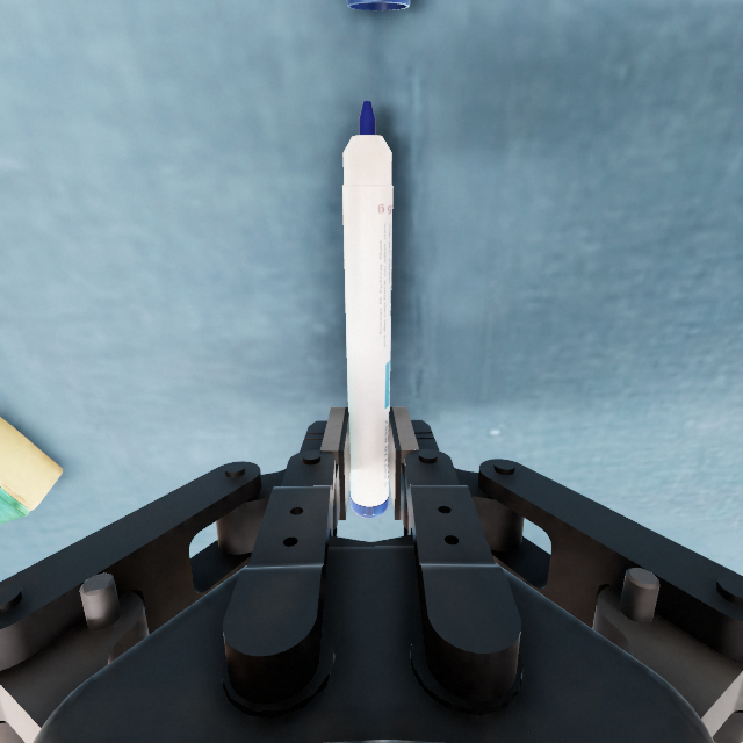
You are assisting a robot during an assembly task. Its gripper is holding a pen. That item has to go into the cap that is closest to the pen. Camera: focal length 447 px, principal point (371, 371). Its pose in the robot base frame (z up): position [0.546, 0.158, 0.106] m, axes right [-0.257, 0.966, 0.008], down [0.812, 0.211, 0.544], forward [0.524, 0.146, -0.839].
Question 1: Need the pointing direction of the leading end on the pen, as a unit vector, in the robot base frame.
[-0.95, -0.26, -0.17]
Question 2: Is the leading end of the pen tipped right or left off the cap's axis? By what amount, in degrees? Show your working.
Leading end at (367, 101)
50 mm back along its center line: (368, 291)
If it were straight, that would be at (367, 283)
The difference has a component of 1.0 px right
At about 3.19 px/mm, that's 1.0 / 3.19 = 0.3 mm
Its tail end leans asin(0.3 / 50) = 0° that way
So: 0°
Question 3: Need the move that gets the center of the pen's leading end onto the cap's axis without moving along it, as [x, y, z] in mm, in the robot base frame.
[-0.7, 2.7, -2.0]
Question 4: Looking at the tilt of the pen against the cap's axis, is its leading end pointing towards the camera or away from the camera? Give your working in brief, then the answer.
If it were straight, the pen would be seen about 92° from end-on
It's seen about 82° from end-on
Its tail end leans 92 - 82 = 10° towards the camera, so its leading end points away from the camera
So: away
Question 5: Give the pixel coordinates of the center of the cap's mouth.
(378, 6)
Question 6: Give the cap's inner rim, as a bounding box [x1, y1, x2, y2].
[349, 2, 406, 10]
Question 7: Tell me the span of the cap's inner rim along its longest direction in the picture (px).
57 px
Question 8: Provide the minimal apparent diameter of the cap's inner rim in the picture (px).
8 px
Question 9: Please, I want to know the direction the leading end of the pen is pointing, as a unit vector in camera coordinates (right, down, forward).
[0.00, -0.92, -0.39]
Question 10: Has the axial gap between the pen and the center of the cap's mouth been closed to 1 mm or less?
no
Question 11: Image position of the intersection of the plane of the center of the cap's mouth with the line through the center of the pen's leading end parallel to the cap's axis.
(366, 5)
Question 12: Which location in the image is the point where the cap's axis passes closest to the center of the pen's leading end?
(377, 101)
